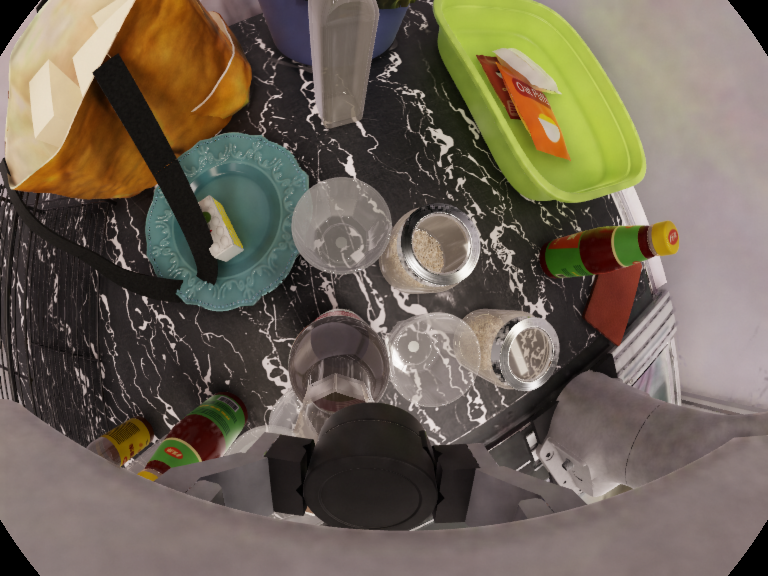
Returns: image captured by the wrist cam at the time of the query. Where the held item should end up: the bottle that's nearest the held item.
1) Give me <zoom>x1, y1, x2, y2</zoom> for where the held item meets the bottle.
<zoom>260, 310, 500, 550</zoom>
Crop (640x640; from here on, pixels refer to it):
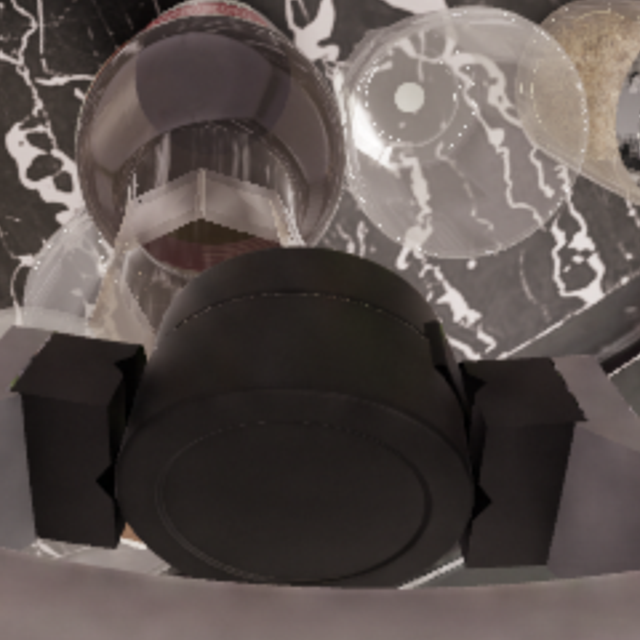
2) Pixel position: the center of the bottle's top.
(209, 320)
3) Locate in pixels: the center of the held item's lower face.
(301, 362)
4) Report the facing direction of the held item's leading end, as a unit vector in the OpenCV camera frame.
[0.01, -0.19, 0.98]
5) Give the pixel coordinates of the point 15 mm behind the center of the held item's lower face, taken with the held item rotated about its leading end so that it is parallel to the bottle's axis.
(318, 428)
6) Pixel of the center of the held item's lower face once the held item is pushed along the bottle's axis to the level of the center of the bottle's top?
(295, 336)
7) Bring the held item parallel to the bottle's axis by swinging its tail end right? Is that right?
Yes
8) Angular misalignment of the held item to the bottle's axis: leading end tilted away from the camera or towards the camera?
Towards
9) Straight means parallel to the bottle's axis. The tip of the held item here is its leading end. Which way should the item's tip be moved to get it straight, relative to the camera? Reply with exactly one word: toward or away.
away
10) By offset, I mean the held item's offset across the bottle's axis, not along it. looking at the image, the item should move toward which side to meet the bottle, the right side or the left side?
the left side
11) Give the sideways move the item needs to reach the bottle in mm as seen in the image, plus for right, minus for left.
-10 mm
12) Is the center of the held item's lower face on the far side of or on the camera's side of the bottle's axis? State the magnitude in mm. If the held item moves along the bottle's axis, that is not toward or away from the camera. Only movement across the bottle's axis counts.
3 mm to the far side
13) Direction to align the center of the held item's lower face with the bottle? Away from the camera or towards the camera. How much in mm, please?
3 mm towards
